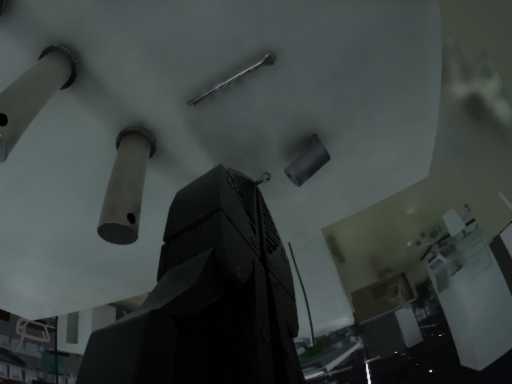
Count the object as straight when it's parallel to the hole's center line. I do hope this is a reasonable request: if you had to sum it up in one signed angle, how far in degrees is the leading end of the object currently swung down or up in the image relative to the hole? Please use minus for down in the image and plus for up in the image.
-6°
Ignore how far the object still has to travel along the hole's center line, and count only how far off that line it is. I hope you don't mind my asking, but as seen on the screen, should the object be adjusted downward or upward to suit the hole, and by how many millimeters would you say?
Downward, 11 mm
